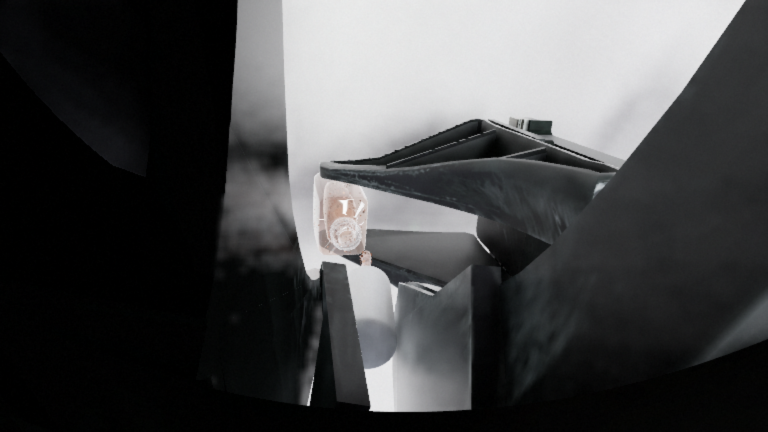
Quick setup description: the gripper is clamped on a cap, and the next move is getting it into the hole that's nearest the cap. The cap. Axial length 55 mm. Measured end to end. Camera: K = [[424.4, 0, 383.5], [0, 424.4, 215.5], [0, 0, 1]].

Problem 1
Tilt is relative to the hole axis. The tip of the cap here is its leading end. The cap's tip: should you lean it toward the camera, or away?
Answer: toward
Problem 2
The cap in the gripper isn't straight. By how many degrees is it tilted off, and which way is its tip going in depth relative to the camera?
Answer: 4°, tip away from the camera
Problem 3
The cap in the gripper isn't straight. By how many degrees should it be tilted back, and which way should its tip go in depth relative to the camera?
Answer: 4°, tip toward the camera
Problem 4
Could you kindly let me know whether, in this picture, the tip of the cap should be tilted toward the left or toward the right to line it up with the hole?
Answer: The tip should be tilted toward the left.
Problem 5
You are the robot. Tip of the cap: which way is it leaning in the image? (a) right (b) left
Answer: a
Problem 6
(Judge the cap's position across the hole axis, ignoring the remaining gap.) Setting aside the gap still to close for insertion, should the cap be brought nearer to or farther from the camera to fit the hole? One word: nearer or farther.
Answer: nearer
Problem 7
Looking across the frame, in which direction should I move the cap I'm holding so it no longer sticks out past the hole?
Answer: To the left.
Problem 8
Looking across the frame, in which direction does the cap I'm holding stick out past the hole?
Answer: To the right.
